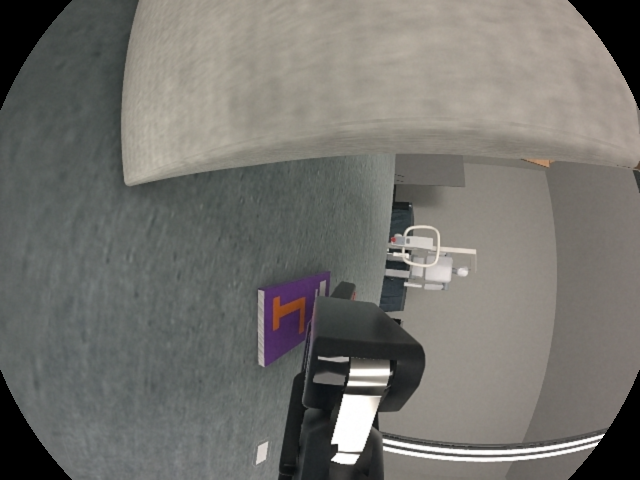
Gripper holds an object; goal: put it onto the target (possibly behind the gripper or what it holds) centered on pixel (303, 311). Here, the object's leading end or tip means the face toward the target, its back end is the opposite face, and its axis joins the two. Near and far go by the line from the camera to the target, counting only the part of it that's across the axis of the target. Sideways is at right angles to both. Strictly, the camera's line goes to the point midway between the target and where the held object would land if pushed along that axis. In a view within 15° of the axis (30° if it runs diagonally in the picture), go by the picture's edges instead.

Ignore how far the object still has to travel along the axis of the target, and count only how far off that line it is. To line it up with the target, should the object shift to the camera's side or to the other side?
the camera's side
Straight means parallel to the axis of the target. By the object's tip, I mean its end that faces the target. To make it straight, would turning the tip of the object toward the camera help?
No
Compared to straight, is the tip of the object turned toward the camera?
Yes
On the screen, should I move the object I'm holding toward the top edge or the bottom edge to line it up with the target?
top
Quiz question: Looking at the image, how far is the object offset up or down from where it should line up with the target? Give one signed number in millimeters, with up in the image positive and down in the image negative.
-9 mm
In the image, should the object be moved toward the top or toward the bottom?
Top
